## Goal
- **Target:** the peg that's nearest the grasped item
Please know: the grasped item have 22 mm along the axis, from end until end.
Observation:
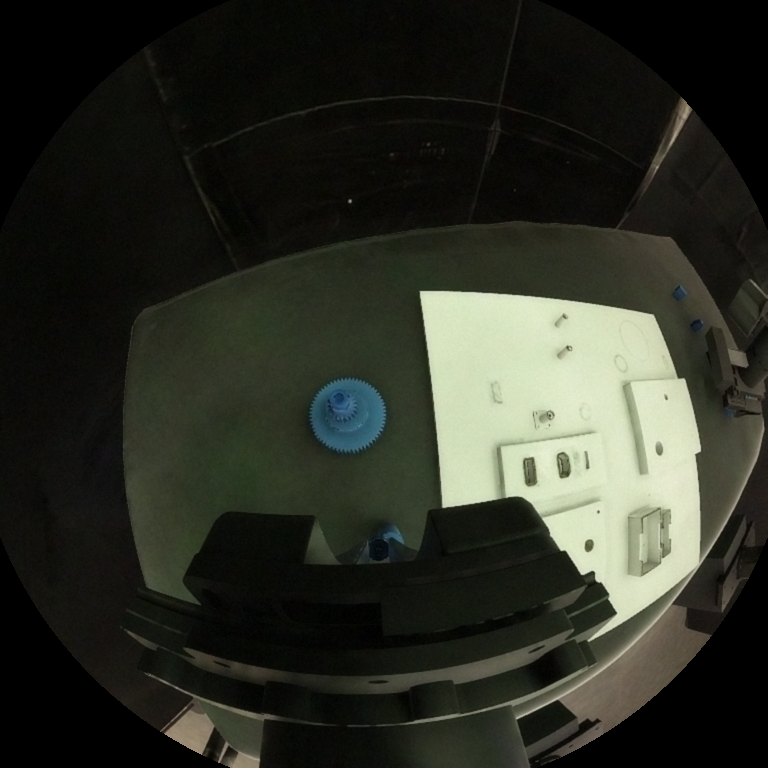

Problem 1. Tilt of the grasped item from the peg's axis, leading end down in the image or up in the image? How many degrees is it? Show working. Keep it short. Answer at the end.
Leading end at [378, 546]
20 mm back along its center line: [378, 551]
If it were straight, that would be at [379, 553]
The difference has a component of 1.7 px up in the image
At about 1.74 px/mm, that's 1.7 / 1.74 = 1.0 mm
Its back end leans asin(1.0 / 20) = 3° that way, so its leading end points down in the image
Final answer: Down, 3°
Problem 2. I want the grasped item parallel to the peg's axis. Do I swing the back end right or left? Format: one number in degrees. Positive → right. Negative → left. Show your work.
Leading end at [378, 546]
20 mm back along its center line: [378, 551]
If it were straight, that would be at [379, 553]
The difference has a component of 0.1 px left
At about 1.89 px/mm, that's 0.1 / 1.89 = 0.1 mm
Its back end leans asin(0.1 / 20) = 0° that way
Final answer: 0
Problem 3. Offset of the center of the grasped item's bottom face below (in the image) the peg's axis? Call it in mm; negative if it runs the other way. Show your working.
Leading end at [378, 546], peg at [391, 544]
Gap along the axis ≈ 4.7 mm
Pushed straight on, it lands at [378, 544]
Its miss has a component of 0.8 px down in the image
Scale that way ≈ 1.52 px/mm
Offset = 0.8 / 1.52 = 0.5 mm
Final answer: 0.5
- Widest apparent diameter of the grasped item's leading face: 24 px
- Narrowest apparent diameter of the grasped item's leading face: 22 px
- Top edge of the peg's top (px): [391, 531]
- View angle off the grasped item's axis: 9°
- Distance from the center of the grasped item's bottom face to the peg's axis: 7.7 mm
